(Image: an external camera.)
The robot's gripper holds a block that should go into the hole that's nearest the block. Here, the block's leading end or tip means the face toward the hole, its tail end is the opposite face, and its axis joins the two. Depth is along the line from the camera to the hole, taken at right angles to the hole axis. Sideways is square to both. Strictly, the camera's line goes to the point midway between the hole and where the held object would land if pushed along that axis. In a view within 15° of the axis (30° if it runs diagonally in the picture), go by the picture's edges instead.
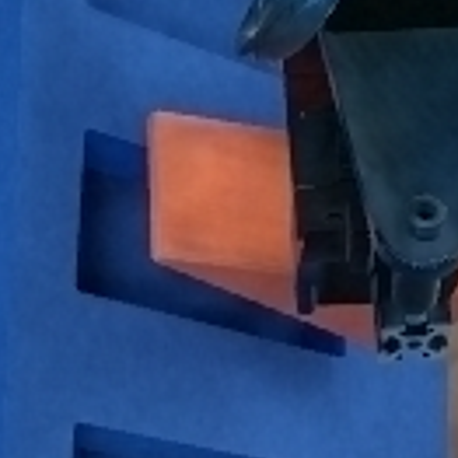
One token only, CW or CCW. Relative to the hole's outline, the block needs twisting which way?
CCW
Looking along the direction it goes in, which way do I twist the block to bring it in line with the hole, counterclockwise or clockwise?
Twist it 2.3° counterclockwise.
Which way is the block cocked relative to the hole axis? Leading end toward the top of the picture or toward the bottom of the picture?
down
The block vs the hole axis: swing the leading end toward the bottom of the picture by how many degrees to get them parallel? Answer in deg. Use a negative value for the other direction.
-3.9
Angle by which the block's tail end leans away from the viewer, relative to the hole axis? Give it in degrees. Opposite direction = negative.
11.5
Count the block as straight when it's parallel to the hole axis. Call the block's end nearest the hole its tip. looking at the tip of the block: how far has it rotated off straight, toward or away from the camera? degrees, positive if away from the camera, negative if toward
-11.5°
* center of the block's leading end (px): (274, 242)
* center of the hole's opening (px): (219, 248)
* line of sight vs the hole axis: 39.7°
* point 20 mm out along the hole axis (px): (283, 212)
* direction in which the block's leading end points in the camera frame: [-0.69, 0.32, 0.65]
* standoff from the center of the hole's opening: 15 mm
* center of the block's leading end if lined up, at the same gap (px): (266, 221)
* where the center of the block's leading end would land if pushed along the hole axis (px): (227, 268)
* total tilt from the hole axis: 12.1°
